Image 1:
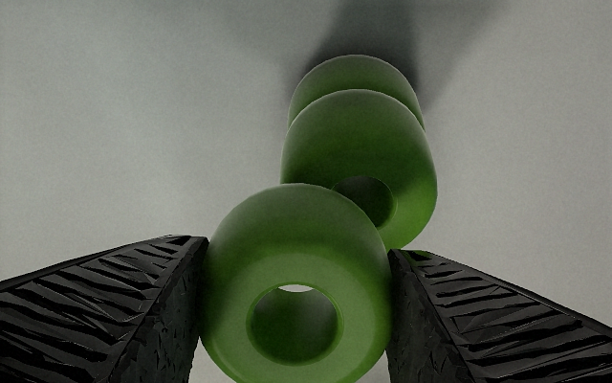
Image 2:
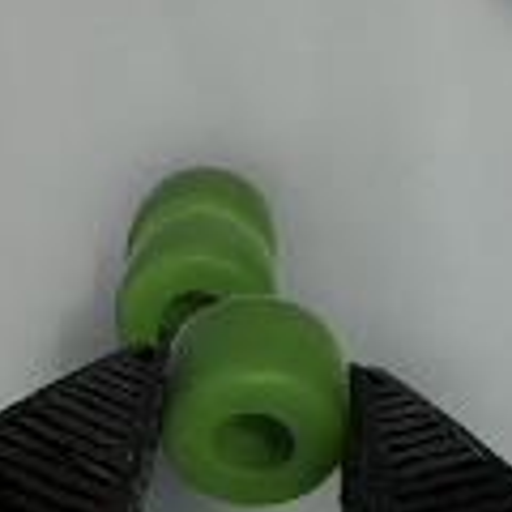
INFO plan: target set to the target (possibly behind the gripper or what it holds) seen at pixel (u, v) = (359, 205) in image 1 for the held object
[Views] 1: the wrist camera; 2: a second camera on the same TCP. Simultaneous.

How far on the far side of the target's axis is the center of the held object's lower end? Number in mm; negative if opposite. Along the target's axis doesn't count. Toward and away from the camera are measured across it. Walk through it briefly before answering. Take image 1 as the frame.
Image 1: leading end at (296, 258), target at (359, 205)
Image 2: leading end at (257, 357), target at (194, 325)
Let g be the gap along the axis, d the offset away from image 1's camera, and s the offset to the right in image 1
s ≈ -10.8 mm
In image 1 it looks 7.1 mm out along the axis: 0.59 g + 0.81 d + 0.06 s = 7.1
In image 2 it looks 3.3 mm out along the axis: 0.45 g - 0.88 d + 0.16 s = 3.3
Solving: g = 12.3 mm, d = 0.6 mm
So: 0.6
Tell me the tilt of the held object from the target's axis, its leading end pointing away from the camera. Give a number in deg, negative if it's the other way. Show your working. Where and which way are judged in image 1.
If it were straight, the held object would be seen about 40° from end-on
It's seen about 27° from end-on
Its tail end leans 40 - 27 = 13° nearer to the camera, so its leading end points further from the camera
So: 13
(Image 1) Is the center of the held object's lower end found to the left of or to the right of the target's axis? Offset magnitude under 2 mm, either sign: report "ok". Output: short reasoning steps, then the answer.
Leading end at (296, 258), target at (359, 205)
Gap along the axis ≈ 12.4 mm
Pushed straight on, it lands at (297, 211)
Its miss has a component of 62.9 px to the left
Scale that way ≈ 5.81 px/mm
Offset = 62.9 / 5.81 = 10.8 mm
So: Left
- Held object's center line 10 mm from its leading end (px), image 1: (295, 290)
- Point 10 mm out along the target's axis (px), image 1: (364, 242)
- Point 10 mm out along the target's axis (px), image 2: (189, 353)
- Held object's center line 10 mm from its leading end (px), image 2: (255, 402)
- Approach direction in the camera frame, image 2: [0.00, -0.32, 0.95]
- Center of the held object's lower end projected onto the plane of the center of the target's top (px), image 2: (260, 322)
